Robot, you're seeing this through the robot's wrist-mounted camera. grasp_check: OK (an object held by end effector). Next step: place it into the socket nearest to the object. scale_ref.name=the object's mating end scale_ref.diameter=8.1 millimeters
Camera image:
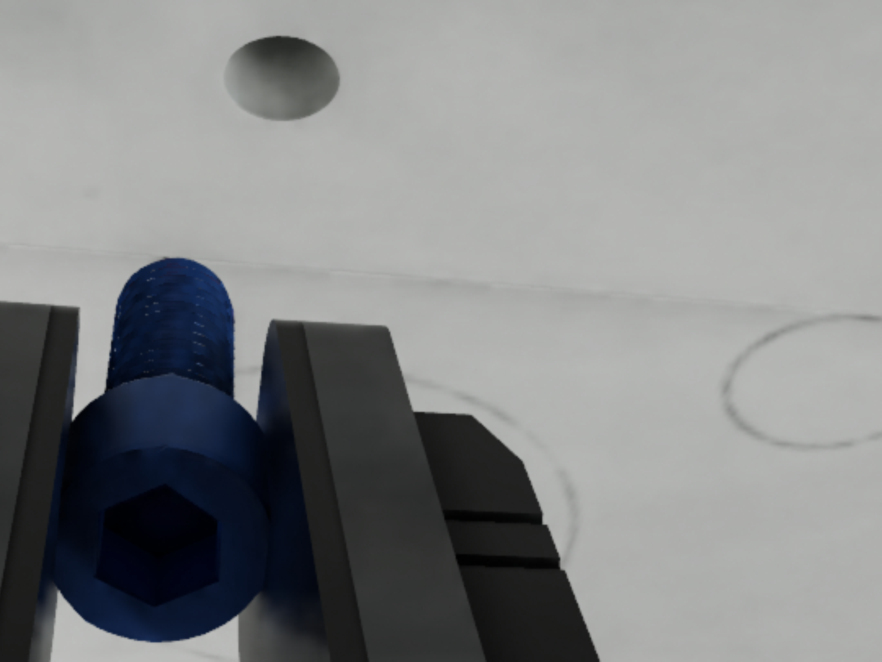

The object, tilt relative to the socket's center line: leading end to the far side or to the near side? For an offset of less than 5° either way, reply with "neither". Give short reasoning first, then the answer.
If it were straight, the object would be seen about 51° from end-on
It's seen about 27° from end-on
Its rear end leans 51 - 27 = 24° to the near side, so its leading end points to the far side
Answer: far side
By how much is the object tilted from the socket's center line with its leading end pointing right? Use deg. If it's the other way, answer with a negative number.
-1
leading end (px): (175, 311)
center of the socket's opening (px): (281, 80)
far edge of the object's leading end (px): (173, 364)
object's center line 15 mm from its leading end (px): (167, 423)
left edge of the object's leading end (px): (115, 309)
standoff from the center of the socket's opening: 23.7 mm
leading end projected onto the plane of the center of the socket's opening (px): (194, 76)
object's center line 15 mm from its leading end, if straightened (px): (159, 497)
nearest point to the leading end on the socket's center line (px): (273, 315)
